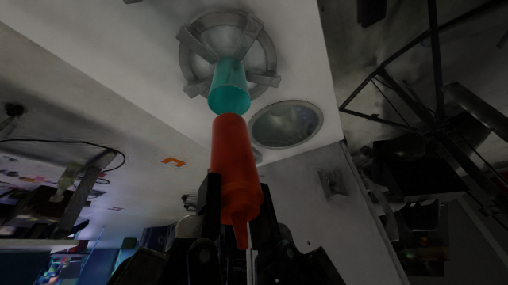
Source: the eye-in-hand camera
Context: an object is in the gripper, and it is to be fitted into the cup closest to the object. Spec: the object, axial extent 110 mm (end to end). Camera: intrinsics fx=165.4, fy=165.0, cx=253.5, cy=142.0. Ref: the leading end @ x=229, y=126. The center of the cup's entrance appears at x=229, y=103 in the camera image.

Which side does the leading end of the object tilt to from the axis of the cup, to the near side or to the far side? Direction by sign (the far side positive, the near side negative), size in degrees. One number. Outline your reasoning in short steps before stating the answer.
If it were straight, the object would be seen about 50° from end-on
It's seen about 37° from end-on
Its rear end leans 50 - 37 = 13° to the near side, so its leading end points to the far side
Answer: 13
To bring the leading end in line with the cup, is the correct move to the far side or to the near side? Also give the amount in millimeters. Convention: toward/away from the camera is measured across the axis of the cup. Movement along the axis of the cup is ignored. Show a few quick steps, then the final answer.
Leading end at x=229, y=126, cup at x=229, y=103
Gap along the axis ≈ 34.5 mm
Pushed straight in, it lands at x=230, y=103
Its miss has a component of 0.1 px to the near side
Scale that way ≈ 0.67 px/mm
Offset = 0.1 / 0.67 = 0.1 mm
Answer: 0.1 mm to the far side
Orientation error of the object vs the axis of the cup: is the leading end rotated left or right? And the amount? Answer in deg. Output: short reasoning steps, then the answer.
Leading end at x=229, y=126
50 mm back along its center line: x=229, y=164
If it were straight, that would be at x=228, y=171
The difference has a component of 1.0 px right
At about 1.23 px/mm, that's 1.0 / 1.23 = 0.8 mm
Its rear end leans asin(0.8 / 50) = 1° that way, so its leading end points left
Answer: 1° left
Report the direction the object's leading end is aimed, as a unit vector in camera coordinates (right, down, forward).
[-0.11, -0.68, 0.73]
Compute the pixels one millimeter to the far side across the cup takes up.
0.7
